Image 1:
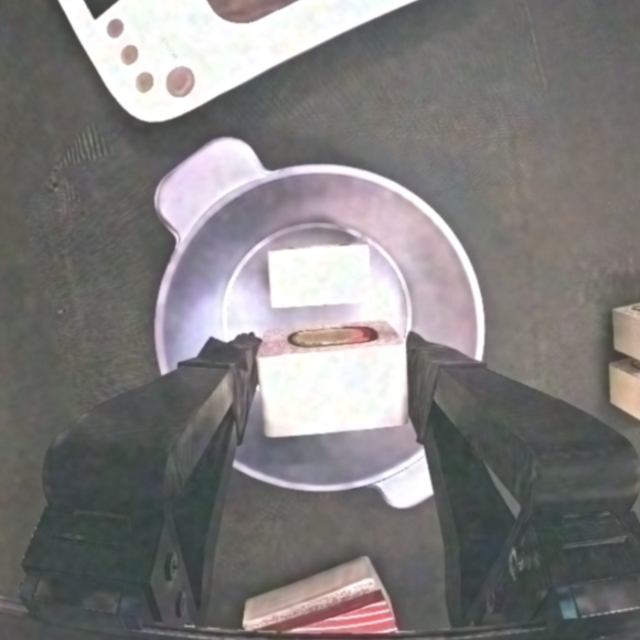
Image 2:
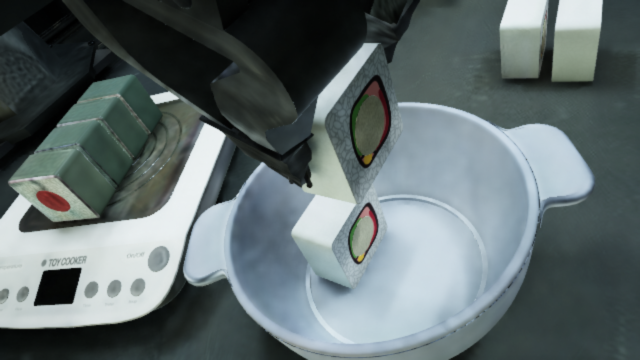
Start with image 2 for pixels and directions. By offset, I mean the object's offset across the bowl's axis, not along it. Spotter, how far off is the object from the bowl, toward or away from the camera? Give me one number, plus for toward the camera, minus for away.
+1 mm

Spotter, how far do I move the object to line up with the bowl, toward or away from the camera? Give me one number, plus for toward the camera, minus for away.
-1 mm

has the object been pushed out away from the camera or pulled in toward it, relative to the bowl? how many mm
pulled in toward the camera, 1 mm

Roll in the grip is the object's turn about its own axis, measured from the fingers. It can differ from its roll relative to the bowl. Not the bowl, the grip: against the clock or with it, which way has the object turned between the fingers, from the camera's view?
against

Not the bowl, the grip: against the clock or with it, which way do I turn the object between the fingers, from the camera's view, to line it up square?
with

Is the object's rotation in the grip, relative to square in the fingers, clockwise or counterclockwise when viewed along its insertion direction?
Counterclockwise

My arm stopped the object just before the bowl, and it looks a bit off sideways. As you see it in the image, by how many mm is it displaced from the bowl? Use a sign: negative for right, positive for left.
-2 mm

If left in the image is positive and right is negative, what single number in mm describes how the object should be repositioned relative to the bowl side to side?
+2 mm

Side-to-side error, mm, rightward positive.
2 mm
